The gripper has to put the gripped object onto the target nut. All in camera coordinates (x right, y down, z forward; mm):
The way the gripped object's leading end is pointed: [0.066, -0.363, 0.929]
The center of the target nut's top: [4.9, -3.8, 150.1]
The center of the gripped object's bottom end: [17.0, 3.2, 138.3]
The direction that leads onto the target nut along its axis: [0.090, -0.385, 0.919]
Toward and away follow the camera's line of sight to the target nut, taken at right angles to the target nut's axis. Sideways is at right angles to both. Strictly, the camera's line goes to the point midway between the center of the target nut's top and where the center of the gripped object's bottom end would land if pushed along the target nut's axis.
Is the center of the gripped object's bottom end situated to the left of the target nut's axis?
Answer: No
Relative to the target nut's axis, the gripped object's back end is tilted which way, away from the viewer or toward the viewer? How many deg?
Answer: 1 degree toward
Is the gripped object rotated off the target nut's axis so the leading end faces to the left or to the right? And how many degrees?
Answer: 1 degree left
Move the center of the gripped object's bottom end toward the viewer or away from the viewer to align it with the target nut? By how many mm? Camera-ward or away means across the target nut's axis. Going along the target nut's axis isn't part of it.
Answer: 2 mm toward
